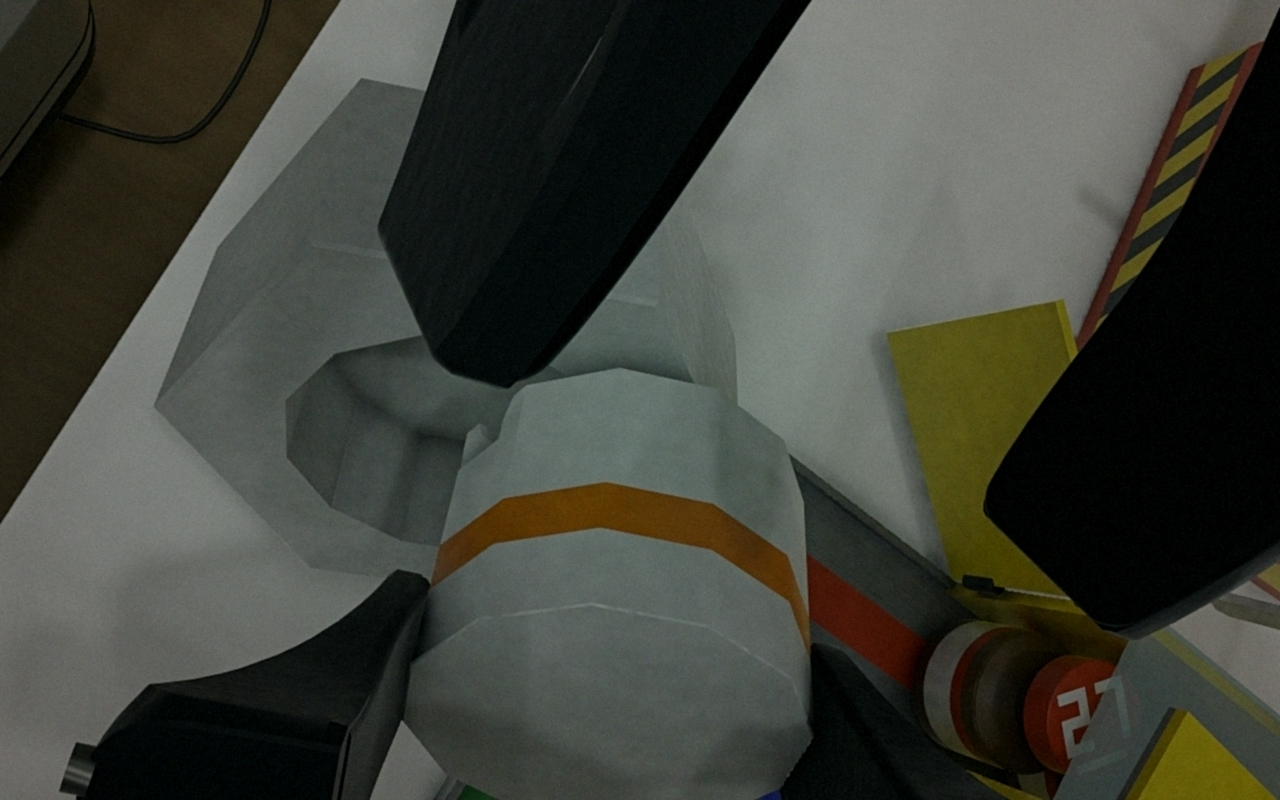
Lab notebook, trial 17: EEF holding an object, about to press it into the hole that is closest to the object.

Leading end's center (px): [628, 496]
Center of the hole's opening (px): [457, 456]
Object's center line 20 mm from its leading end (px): [619, 583]
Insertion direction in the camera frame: [0.03, -0.75, 0.66]
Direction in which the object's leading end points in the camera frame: [0.07, -0.69, 0.72]
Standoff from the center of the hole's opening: 7.5 mm
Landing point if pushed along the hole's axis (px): [629, 464]
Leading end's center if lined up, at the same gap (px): [452, 488]
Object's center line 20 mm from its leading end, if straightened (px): [624, 589]
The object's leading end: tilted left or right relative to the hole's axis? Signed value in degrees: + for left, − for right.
-3
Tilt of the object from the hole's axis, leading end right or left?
Right
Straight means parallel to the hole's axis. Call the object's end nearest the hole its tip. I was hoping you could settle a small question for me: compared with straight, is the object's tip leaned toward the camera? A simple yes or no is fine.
No
